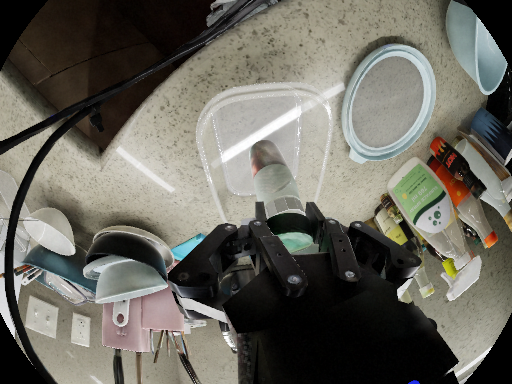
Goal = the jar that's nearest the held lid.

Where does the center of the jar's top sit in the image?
(286,221)
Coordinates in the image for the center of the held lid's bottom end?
(286,226)
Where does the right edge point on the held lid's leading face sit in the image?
(310,221)
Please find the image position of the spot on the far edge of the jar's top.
(289,231)
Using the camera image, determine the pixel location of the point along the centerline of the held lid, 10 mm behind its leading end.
(287,236)
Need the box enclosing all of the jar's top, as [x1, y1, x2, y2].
[266, 208, 305, 232]
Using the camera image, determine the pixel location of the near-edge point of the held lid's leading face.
(282,212)
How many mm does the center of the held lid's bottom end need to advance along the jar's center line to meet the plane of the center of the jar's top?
6.0 mm
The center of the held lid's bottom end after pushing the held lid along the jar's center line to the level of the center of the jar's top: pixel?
(284,220)
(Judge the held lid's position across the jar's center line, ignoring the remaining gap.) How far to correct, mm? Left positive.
-1.4 mm
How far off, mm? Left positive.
1.4 mm
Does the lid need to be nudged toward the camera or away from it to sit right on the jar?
Away from it
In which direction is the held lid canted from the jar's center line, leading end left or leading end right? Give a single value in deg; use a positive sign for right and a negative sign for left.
9
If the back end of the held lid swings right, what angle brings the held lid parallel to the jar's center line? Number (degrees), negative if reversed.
9
